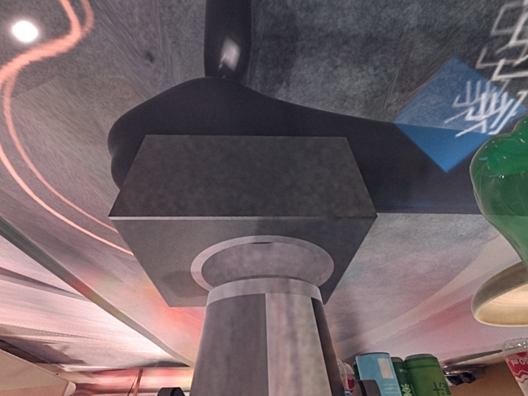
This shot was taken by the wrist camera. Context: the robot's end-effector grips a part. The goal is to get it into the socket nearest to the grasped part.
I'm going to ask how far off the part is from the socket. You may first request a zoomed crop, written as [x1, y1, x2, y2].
[140, 126, 410, 396]
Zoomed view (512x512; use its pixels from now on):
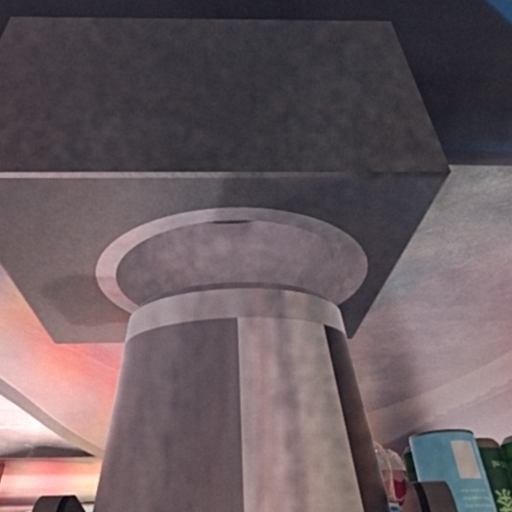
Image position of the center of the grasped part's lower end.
(235, 314)
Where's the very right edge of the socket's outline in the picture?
(346, 278)
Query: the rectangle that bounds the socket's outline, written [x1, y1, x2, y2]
[116, 220, 348, 324]
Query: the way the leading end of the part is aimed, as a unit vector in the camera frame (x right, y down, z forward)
[-0.03, -0.82, 0.57]
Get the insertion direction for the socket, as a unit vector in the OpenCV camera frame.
[-0.03, -0.75, 0.66]
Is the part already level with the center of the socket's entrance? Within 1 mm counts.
No
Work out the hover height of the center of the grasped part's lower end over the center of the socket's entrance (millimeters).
8.4
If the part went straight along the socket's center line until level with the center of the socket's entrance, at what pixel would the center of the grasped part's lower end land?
(234, 282)
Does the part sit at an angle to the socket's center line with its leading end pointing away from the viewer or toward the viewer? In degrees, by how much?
7° toward
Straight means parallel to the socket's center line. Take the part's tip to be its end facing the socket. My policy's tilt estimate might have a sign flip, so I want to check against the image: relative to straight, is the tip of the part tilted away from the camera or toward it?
The tip is tilted toward the camera.
